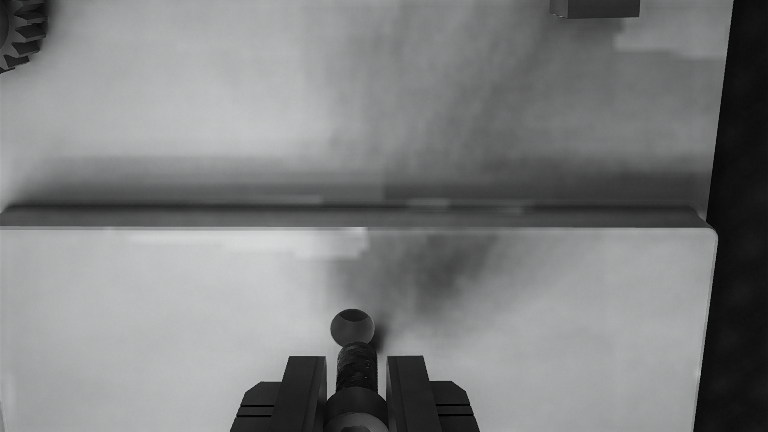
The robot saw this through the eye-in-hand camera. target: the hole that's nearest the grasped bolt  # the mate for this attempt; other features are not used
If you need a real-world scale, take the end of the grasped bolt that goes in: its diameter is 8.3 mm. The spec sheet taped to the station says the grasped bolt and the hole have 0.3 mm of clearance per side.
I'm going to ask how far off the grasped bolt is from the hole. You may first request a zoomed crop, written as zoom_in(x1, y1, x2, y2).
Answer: zoom_in(260, 260, 430, 430)
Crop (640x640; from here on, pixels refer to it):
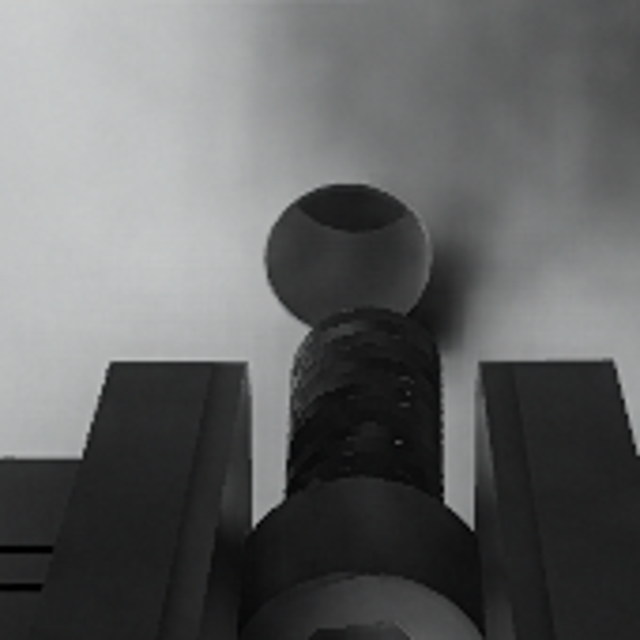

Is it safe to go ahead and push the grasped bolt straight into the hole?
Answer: No. Tilt the grasped bolt's back end 4° to the near side, pivoting on its leading end. Move the grasped bolt 1 mm left and 6 mm to the near side. Then push it straight in.

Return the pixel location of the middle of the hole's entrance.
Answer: [348, 260]

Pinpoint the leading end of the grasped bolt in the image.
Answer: [367, 367]

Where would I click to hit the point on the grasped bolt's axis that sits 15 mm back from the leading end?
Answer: [363, 523]

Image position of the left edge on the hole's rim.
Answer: [266, 255]

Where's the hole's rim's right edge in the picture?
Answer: [429, 265]

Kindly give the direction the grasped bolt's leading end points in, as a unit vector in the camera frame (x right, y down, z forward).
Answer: [-0.02, -0.37, 0.93]

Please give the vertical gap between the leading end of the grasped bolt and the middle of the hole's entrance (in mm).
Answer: 2

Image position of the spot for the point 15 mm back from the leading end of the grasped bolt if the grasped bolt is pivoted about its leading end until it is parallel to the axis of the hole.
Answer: [359, 503]
